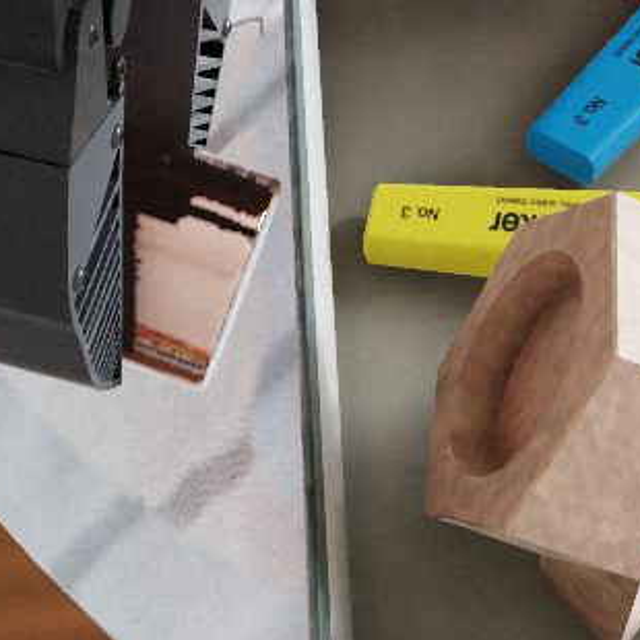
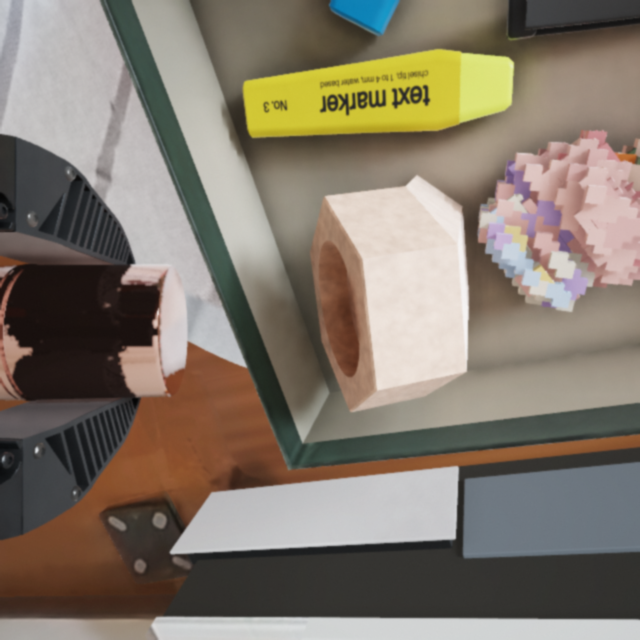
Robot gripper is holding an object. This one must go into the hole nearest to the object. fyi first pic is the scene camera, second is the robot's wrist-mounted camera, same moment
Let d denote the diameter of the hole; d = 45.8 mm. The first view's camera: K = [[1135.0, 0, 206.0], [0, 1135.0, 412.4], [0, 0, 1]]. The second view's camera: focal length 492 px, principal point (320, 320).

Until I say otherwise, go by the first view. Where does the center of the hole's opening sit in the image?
(511, 363)

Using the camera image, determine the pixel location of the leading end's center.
(243, 288)

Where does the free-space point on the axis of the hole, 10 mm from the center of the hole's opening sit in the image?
(464, 345)

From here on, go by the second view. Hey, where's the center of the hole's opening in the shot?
(336, 309)

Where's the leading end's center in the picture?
(175, 330)

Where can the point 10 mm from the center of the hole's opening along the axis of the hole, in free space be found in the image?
(307, 314)

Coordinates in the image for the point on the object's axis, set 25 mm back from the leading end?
(96, 331)

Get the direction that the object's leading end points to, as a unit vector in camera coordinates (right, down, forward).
[1.00, -0.01, 0.07]

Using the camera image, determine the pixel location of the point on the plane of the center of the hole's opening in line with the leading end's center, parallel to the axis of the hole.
(330, 304)

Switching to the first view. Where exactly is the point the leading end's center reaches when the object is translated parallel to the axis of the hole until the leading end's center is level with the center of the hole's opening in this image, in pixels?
(488, 381)

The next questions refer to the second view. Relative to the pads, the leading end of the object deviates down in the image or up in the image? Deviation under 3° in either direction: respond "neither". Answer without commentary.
neither

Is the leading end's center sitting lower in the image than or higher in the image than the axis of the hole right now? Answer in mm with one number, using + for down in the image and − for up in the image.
-2.2

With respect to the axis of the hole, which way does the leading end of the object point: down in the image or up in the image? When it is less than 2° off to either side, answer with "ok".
Down

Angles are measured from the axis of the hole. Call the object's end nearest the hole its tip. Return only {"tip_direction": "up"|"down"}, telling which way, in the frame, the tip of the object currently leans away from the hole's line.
{"tip_direction": "down"}

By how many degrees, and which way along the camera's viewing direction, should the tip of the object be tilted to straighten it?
8° away from the camera

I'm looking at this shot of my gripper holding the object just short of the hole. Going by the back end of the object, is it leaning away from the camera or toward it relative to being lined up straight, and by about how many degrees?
Away from the camera, 8°

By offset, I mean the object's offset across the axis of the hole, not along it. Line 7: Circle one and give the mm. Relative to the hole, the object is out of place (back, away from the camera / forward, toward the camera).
Back, away from the camera, 7.9 mm

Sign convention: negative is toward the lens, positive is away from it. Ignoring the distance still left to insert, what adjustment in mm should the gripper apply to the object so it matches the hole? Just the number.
-7.9
